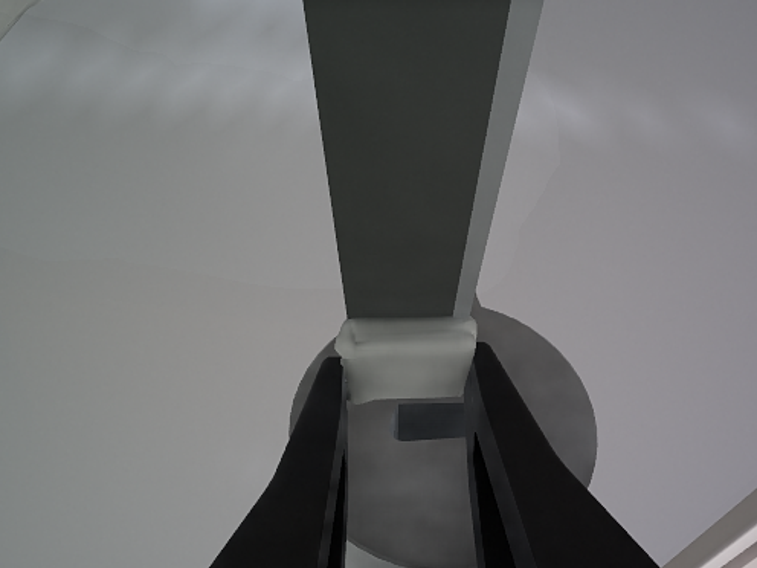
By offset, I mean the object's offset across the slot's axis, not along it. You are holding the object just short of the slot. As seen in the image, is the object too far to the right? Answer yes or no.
No
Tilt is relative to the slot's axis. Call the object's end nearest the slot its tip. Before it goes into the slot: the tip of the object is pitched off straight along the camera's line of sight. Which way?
Away from the lens
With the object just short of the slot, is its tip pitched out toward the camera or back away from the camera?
Back away from the camera
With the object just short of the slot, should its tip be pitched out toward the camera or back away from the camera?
Out toward the camera
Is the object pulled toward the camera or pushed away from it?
pulled
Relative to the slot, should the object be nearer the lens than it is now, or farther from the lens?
Farther
